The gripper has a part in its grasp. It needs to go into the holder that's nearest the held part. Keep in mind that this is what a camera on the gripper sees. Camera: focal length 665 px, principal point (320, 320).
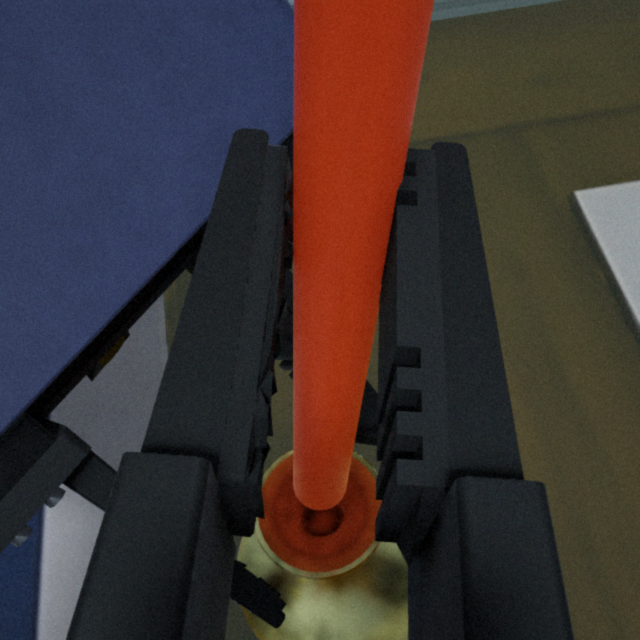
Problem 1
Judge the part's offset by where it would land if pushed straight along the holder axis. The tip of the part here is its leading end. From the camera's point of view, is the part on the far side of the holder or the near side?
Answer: The near side

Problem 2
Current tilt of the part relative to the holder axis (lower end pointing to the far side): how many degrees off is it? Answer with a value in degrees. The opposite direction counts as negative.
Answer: 0.0

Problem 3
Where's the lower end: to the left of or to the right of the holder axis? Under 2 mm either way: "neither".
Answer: neither

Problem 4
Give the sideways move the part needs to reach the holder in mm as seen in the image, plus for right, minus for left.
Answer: -1.1 mm

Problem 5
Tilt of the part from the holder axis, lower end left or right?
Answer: Left

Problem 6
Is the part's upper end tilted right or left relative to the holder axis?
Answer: Right

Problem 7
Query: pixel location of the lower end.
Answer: (319, 485)

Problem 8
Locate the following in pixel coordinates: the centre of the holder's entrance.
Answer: (319, 506)

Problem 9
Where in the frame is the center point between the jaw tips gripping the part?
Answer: (345, 194)

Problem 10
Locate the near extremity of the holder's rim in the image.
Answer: (332, 568)

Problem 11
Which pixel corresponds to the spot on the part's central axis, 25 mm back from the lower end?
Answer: (323, 439)

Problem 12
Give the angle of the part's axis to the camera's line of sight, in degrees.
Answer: 19.5

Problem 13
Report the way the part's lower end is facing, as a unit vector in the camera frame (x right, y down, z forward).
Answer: [-0.03, 0.55, 0.83]

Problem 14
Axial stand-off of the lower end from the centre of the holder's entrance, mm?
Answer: 26.9 mm

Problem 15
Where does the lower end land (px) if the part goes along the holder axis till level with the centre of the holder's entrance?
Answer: (326, 519)
